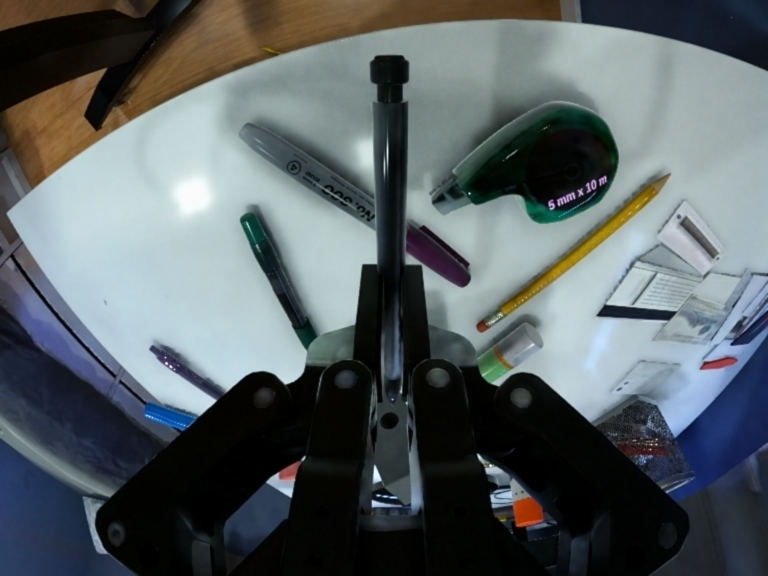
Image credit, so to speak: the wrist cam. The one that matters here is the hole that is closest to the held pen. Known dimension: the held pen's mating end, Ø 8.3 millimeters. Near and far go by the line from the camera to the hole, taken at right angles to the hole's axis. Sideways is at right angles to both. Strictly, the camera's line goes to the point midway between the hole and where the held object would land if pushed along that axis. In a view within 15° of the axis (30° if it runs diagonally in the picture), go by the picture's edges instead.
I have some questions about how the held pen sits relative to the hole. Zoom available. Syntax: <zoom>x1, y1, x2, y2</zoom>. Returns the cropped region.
<zoom>330, 360, 430, 460</zoom>
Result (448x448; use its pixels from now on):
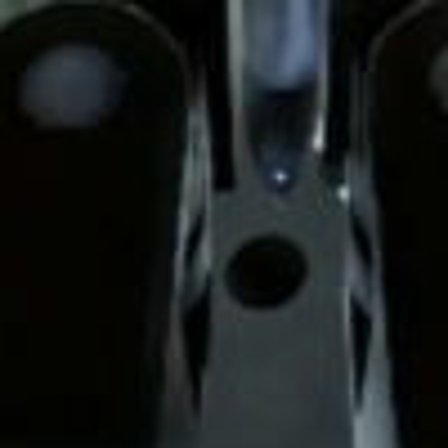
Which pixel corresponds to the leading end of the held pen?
(280, 198)
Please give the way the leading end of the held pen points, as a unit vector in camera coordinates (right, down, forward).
[0.02, 0.75, 0.67]
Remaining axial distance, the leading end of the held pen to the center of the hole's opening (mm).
10.5 mm
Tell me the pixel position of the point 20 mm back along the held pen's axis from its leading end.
(280, 101)
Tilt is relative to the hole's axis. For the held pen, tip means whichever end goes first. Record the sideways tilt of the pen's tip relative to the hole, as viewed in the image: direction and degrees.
Left, 13°
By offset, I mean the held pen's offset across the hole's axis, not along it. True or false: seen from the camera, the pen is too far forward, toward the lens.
False
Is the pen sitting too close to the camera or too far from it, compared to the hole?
Too far
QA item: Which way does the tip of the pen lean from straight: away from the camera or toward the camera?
The tip leans 6° away from the camera.
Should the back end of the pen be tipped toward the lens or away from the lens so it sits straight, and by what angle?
Away from the lens, 6°
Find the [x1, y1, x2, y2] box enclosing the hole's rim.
[224, 234, 307, 310]
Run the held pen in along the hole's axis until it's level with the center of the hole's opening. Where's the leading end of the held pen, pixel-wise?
(304, 240)
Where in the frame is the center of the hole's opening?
(266, 272)
